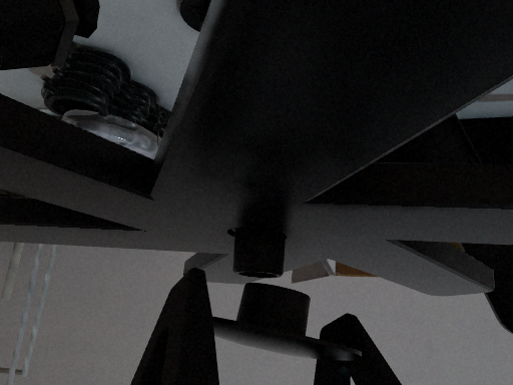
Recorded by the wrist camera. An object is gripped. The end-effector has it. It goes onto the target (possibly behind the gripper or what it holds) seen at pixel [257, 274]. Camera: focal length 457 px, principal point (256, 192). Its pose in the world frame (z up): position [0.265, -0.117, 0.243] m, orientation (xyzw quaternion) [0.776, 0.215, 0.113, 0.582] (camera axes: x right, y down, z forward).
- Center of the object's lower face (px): (277, 290)
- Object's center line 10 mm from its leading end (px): (270, 326)
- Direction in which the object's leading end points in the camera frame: [0.21, -0.92, 0.32]
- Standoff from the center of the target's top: 4 mm
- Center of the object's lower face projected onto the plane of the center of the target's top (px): (278, 275)
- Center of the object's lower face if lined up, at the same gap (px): (256, 290)
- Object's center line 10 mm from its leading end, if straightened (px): (275, 326)

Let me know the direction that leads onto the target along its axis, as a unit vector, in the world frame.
[0.00, 0.00, -1.00]

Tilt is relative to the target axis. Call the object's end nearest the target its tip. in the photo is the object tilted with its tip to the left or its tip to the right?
right

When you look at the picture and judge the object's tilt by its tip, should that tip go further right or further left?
The tip should go further left.

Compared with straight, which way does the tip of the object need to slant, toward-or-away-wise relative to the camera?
Toward the camera

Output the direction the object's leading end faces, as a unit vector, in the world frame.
[0.13, 0.03, -0.99]

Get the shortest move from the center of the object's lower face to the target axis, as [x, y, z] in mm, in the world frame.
[-4.0, -5.4, 0.0]

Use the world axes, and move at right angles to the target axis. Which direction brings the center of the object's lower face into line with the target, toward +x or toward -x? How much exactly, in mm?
4 mm -x

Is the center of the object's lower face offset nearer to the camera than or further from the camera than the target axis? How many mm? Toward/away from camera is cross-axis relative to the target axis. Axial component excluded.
Can't tell exactly from this view: probably between 10 mm nearer and 0 mm. I'd look again from closer, or from another side.
